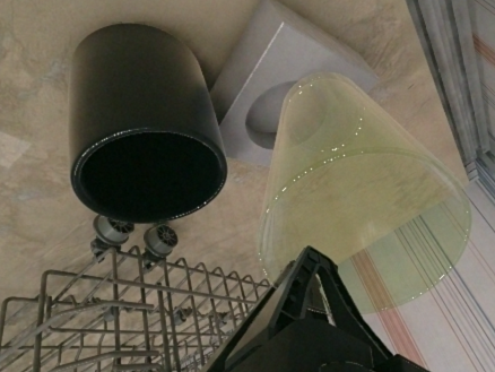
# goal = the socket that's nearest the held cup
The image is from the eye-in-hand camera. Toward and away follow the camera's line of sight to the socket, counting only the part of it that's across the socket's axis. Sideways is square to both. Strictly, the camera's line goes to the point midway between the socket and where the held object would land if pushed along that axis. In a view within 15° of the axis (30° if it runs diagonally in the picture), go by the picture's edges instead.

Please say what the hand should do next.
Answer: Swing the held cup's back end 6° to the right and 26° further from the camera, pivoting on its leading end. Shift the held cup 25 mm to the left and 7 mm further from the camera. Then guide it straight in.

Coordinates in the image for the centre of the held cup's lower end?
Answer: (323, 115)

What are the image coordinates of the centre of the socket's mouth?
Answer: (287, 118)

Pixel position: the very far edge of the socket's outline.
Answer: (302, 142)

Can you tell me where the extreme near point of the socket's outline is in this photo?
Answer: (269, 88)

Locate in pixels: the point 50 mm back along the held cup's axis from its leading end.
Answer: (333, 144)

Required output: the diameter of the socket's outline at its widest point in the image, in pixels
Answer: 87 px

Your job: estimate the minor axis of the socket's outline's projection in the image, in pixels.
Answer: 63 px

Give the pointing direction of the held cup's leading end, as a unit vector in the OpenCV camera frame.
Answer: [-0.07, -0.54, 0.84]

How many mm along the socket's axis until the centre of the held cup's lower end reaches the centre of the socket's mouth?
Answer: 22 mm

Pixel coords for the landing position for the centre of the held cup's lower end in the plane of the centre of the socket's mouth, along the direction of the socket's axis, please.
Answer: (312, 96)

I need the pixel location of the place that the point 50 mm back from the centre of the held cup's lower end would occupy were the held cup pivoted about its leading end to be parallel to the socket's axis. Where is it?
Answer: (353, 164)

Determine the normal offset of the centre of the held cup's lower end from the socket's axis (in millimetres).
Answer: 26 mm
